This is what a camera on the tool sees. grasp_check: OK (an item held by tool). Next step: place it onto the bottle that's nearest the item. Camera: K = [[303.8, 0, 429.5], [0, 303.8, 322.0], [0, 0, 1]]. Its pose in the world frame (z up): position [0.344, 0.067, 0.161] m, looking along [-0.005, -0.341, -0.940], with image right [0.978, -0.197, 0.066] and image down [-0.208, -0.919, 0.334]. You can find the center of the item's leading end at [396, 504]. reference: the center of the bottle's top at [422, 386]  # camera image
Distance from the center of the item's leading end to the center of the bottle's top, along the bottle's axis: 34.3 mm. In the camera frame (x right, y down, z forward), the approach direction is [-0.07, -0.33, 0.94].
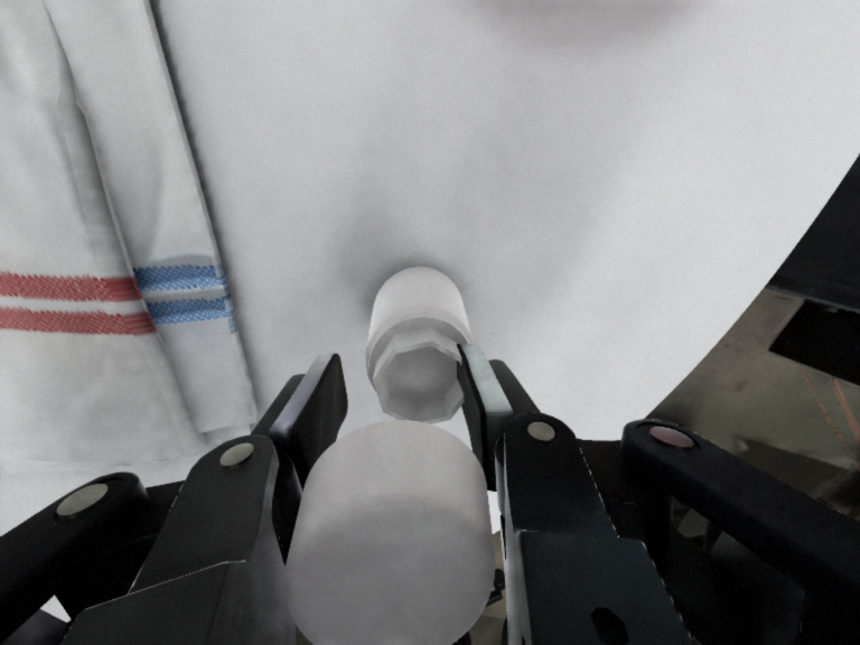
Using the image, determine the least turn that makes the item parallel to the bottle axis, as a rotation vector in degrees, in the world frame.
[5, -1, 0]
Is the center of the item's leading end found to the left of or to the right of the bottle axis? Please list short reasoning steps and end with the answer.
Leading end at [396, 504], bottle at [422, 386]
Gap along the axis ≈ 34.3 mm
Pushed straight on, it lands at [401, 396]
Its miss has a component of 21.9 px left
Scale that way ≈ 3.54 px/mm
Offset = 21.9 / 3.54 = 6.2 mm
Answer: Left
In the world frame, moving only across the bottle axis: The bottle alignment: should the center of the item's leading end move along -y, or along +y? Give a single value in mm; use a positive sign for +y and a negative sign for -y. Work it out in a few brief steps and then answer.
Move right ≈ 6.2 mm, along [0.98, -0.20, 0.00]
Move to the far side ≈ -3.0 mm, along [-0.20, -0.98, 0.00]
y: 6.2 × -0.2 + -3.0 × -0.98 = 1.7 mm
Answer: 1.7
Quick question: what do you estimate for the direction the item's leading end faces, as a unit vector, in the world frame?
[-0.02, -0.09, -1.00]
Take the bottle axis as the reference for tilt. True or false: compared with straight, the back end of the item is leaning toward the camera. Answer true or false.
true
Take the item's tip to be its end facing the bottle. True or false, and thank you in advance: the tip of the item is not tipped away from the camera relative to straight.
False
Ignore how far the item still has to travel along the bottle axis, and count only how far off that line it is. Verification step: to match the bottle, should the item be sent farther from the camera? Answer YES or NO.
NO
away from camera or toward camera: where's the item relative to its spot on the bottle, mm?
away from camera, 3.0 mm
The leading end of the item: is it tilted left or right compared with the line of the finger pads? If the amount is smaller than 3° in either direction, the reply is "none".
none
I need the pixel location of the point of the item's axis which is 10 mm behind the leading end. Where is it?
[394, 561]
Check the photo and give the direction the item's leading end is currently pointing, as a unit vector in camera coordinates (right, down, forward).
[-0.07, -0.25, 0.97]
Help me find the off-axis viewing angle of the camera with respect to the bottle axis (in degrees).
32°
